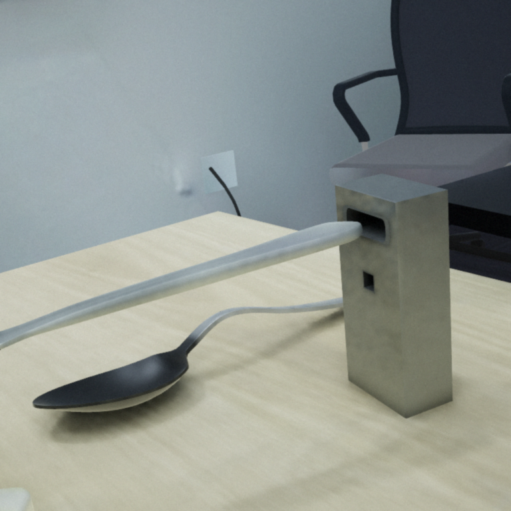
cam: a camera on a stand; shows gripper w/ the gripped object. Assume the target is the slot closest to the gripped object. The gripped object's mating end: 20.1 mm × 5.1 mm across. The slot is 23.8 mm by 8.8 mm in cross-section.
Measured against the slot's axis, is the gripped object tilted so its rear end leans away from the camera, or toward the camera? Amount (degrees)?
away, 1 deg

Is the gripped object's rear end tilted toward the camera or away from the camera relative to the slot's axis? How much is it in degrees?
away, 1 deg

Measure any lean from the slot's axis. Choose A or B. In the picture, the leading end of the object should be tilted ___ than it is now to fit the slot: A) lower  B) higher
A

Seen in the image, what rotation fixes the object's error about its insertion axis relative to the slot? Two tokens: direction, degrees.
clockwise 7

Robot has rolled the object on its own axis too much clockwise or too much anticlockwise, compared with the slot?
anticlockwise

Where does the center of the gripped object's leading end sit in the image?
[358, 225]

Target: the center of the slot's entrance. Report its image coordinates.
[365, 225]

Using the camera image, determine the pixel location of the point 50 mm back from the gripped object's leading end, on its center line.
[230, 265]

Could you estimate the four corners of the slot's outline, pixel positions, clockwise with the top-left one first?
[345, 206], [384, 219], [386, 244], [347, 230]

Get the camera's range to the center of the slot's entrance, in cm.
28.1 cm

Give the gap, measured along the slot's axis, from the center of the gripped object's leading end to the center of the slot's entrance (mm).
3 mm

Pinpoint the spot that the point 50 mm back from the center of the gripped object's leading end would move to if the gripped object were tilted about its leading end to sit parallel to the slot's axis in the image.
[229, 258]

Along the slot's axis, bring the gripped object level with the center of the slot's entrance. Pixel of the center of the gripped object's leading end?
[365, 223]

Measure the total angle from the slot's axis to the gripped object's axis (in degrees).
3 deg
